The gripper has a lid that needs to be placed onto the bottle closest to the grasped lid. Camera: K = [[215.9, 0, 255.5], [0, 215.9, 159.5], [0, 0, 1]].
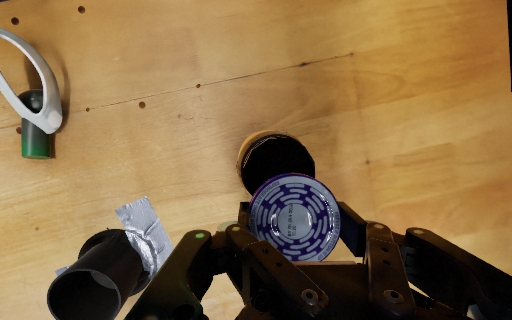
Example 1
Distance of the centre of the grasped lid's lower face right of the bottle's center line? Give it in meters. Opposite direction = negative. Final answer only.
0.0055
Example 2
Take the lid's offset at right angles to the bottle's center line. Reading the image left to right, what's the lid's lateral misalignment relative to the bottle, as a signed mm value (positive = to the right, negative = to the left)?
+5.5 mm
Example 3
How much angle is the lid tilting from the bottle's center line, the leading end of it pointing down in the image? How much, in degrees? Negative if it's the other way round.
10
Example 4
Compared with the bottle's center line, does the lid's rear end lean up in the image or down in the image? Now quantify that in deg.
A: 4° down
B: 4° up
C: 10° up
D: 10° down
C
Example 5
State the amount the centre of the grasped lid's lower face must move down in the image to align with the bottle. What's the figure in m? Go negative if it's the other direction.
-0.0284
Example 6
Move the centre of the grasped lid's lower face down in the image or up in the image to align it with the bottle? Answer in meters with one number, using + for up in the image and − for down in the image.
0.0284
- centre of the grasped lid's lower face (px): [292, 218]
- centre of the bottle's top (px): [280, 174]
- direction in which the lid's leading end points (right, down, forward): [-0.03, 0.05, 1.00]
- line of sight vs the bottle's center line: 15°
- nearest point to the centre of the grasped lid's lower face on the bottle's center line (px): [285, 180]
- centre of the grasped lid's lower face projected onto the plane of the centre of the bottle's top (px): [286, 207]
